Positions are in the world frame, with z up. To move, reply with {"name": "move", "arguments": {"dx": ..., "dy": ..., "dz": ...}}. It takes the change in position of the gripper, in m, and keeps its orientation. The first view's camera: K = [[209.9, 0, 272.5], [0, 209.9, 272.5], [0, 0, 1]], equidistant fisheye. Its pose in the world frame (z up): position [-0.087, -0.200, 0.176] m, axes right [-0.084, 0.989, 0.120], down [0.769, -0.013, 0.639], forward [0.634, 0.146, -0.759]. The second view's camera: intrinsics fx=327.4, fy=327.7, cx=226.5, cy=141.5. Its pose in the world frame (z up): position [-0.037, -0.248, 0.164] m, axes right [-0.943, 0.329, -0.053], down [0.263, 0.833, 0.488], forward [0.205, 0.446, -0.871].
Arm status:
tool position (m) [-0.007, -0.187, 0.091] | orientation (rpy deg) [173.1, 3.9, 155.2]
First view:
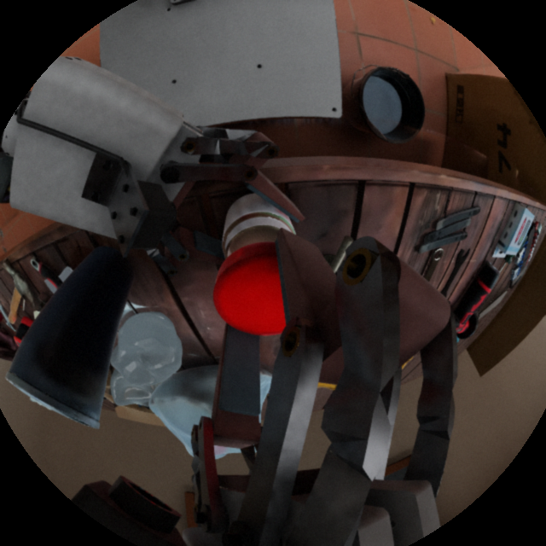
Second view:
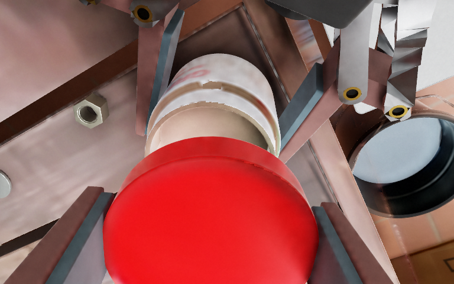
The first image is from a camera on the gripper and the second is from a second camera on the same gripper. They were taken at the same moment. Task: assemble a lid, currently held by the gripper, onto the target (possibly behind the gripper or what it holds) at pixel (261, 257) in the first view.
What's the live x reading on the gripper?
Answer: -0.007 m

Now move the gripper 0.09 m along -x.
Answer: {"name": "move", "arguments": {"dx": -0.090, "dy": 0.000, "dz": 0.000}}
